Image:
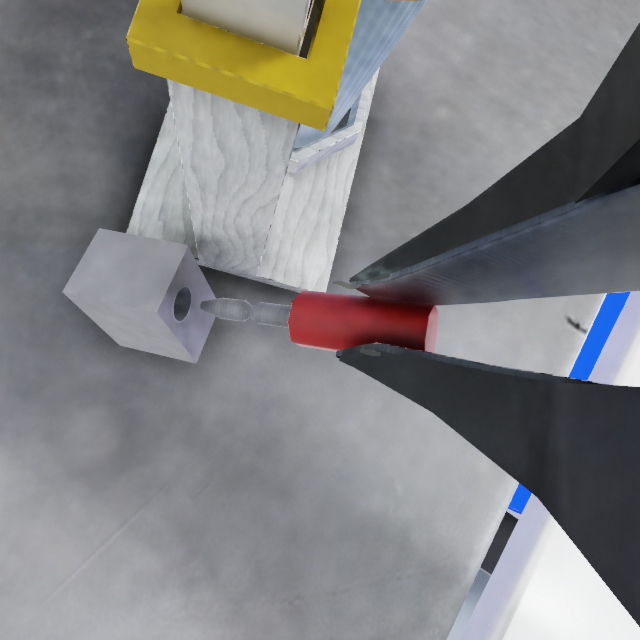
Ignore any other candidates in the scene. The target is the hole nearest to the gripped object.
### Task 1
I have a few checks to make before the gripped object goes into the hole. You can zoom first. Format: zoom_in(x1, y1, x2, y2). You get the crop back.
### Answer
zoom_in(150, 220, 310, 380)
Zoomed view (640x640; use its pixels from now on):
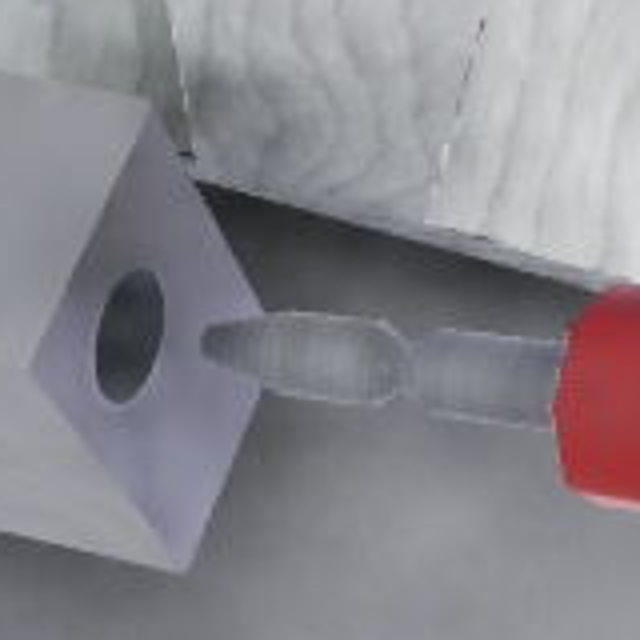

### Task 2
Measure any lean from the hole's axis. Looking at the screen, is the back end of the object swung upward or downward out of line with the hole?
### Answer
upward

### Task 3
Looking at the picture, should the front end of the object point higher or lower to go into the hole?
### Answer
higher

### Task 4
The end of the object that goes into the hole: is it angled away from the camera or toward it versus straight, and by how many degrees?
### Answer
Away from the camera, 13°

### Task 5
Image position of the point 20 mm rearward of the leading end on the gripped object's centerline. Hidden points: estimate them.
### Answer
[444, 372]

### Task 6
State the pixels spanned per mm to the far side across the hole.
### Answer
6.4

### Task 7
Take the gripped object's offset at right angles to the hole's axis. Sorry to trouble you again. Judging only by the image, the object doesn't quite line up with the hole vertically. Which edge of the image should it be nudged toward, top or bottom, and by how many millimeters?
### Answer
Bottom, 1 mm

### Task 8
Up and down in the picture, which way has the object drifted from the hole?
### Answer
Up

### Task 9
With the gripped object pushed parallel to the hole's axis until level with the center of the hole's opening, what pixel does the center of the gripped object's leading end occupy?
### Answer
[132, 326]

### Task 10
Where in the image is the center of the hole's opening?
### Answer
[130, 336]

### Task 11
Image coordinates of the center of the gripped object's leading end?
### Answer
[209, 342]

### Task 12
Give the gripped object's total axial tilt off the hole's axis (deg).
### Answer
14
